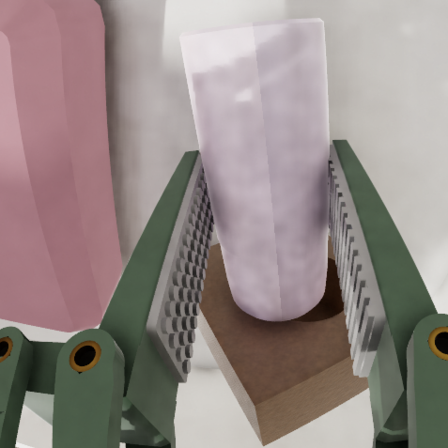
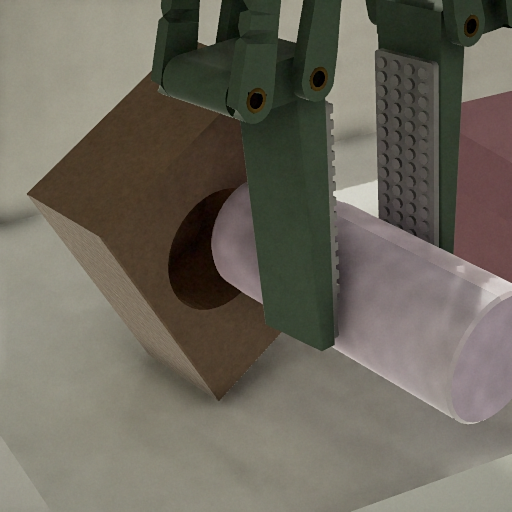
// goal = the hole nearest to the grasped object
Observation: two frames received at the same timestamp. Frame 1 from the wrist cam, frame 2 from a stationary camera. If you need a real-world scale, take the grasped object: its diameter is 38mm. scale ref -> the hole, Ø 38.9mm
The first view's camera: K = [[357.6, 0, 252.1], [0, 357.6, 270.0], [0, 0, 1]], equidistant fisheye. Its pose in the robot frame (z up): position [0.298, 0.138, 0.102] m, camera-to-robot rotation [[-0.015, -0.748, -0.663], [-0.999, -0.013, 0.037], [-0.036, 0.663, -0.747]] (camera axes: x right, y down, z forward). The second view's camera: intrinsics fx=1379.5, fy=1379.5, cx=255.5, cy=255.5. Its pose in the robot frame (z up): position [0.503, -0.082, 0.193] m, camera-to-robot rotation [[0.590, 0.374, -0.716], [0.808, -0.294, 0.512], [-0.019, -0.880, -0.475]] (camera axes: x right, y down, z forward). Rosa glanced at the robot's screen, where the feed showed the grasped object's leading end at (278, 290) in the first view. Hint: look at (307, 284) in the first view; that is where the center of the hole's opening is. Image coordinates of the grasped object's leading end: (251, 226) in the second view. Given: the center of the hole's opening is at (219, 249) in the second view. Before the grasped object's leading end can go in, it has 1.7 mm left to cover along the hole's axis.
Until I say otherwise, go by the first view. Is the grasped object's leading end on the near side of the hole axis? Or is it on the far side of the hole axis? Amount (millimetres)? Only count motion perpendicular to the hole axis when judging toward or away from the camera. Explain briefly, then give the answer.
The first view: leading end at (278, 290), hole at (307, 284)
The second view: leading end at (251, 226), hole at (219, 249)
Let g be the gap along the axis, d the offset away from the first view's camera, and s the offset to the right in the first view
s ≈ -11.3 mm
In the first view it looks -2.5 mm out along the axis: 0.72 g + 0.69 d + 0.04 s = -2.5
In the second view it looks -10.8 mm across the axis (down is positive): 0.78 d + 0.63 s = -10.8
Solving: g = 1.7 mm, d = -4.7 mm
Final answer: Near side, 4.7 mm
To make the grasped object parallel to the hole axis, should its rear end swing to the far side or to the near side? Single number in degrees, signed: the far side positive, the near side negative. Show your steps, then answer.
Leading end at (278, 290)
50 mm back along its center line: (267, 171)
If it were straight, that would be at (270, 173)
The difference has a component of 2.2 px to the far side
At about 1.42 px/mm, that's 2.2 / 1.42 = 1.5 mm
Its rear end leans asin(1.5 / 50) = 2° that way, so its leading end points to the near side
Final answer: -2
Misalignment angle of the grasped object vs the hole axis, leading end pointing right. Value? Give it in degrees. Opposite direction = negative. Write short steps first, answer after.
Leading end at (278, 290)
50 mm back along its center line: (267, 171)
If it were straight, that would be at (270, 173)
The difference has a component of 3.1 px left
At about 3.26 px/mm, that's 3.1 / 3.26 = 1.0 mm
Its rear end leans asin(1.0 / 50) = 1° that way, so its leading end points right
Final answer: 1
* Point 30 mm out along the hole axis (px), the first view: (307, 222)
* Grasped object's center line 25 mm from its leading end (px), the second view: (309, 257)
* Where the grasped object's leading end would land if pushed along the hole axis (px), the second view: (248, 224)
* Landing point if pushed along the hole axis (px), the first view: (278, 293)
